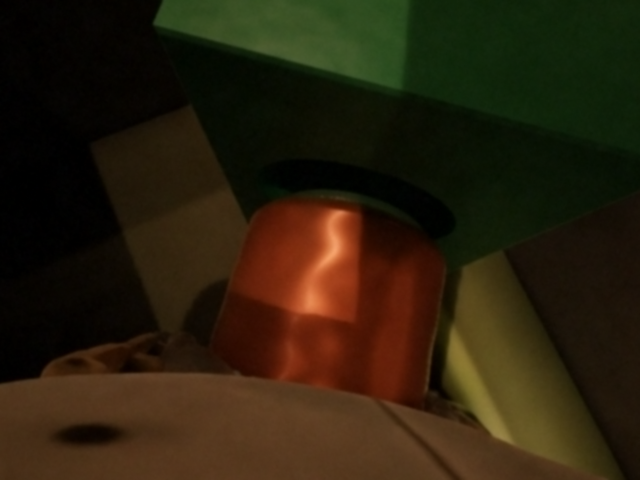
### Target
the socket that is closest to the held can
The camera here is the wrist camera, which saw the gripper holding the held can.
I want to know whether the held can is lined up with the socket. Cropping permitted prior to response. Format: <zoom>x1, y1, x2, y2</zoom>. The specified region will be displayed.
<zoom>190, 90, 580, 480</zoom>
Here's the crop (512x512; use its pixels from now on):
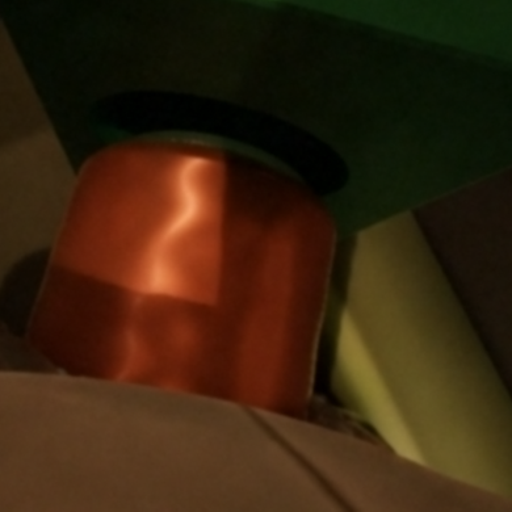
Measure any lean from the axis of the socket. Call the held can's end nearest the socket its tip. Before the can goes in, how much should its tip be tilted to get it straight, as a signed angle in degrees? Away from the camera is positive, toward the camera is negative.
-5.0°
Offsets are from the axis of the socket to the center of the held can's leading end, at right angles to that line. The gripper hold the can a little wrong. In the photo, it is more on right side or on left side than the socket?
Right side
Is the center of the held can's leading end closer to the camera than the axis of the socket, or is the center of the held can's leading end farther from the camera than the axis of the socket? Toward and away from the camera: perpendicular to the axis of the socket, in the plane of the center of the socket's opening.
farther
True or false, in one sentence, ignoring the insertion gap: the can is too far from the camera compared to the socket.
True, it is too far from the camera.
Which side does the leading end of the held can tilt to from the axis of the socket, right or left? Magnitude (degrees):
left, 0.7 degrees
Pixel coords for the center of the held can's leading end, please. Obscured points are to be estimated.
(212, 174)
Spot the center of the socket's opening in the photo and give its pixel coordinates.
(214, 154)
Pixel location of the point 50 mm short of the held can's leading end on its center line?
(163, 371)
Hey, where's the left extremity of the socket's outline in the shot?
(88, 122)
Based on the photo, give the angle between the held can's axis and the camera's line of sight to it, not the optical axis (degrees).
68.5 degrees
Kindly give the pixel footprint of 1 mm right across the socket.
3.9
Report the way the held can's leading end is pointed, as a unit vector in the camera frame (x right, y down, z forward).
[0.25, -0.92, 0.31]
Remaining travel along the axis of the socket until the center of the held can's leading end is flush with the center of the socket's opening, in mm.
4 mm
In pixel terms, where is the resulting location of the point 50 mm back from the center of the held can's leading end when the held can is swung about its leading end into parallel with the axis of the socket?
(161, 369)
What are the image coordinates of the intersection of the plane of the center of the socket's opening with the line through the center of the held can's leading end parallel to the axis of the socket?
(216, 158)
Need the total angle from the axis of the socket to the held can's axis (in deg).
5.0 degrees
